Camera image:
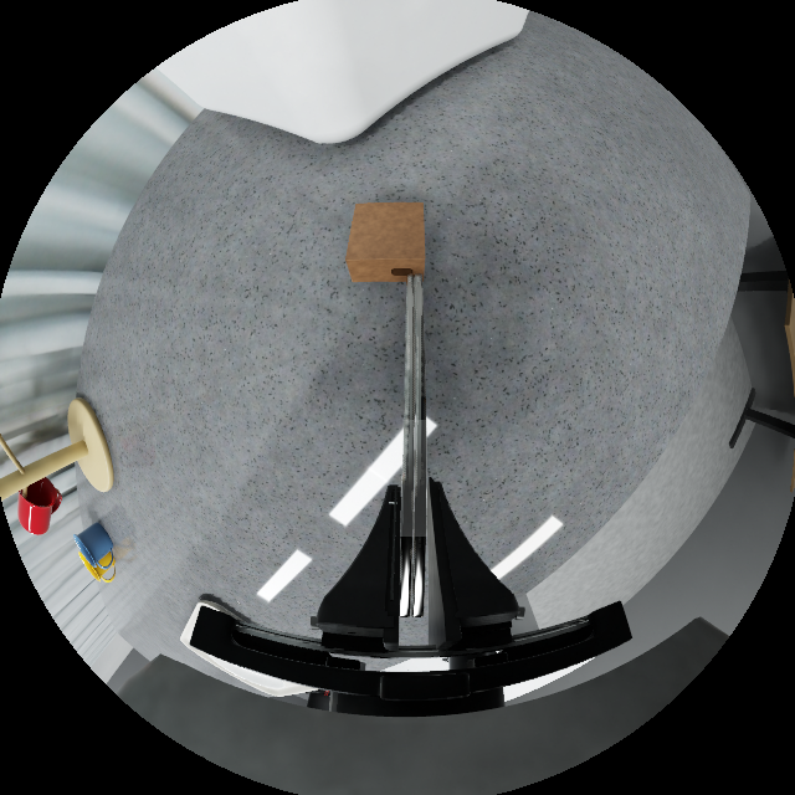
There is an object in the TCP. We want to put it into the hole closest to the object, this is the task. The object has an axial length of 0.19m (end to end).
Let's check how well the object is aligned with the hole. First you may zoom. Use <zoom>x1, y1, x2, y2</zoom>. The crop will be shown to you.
<zoom>340, 210, 470, 340</zoom>
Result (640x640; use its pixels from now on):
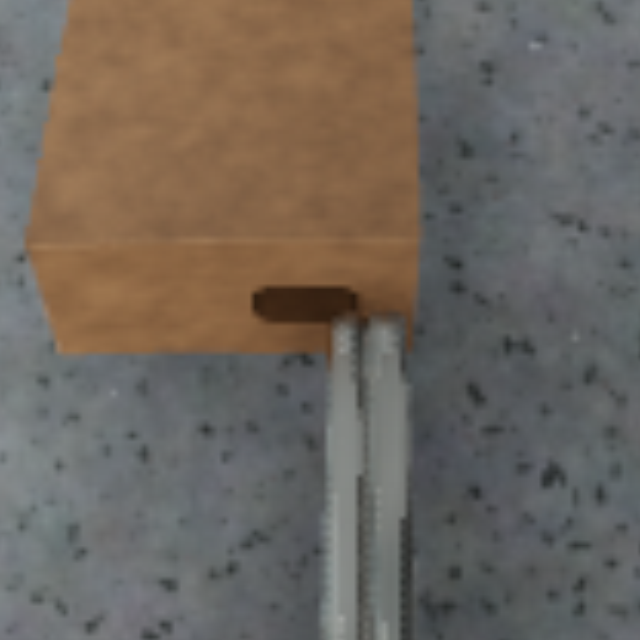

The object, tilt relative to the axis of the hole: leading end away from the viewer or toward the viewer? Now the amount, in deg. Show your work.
If it were straight, the object would be seen about 52° from end-on
It's seen about 61° from end-on
Its tail end leans 61 - 52 = 9° away from the viewer, so its leading end points toward the viewer
Final answer: toward, 9°

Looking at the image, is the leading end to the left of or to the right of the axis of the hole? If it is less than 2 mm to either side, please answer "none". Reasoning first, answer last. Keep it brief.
Leading end at (367, 315), hole at (306, 304)
Gap along the axis ≈ 1.6 mm
Pushed straight in, it lands at (367, 304)
Its miss has a component of 61.1 px to the right
Scale that way ≈ 9.16 px/mm
Offset = 61.1 / 9.16 = 6.7 mm
Final answer: right
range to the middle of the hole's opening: 15.8 cm
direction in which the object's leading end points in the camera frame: [0.01, -1.00, 0.08]
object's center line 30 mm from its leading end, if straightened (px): (366, 550)
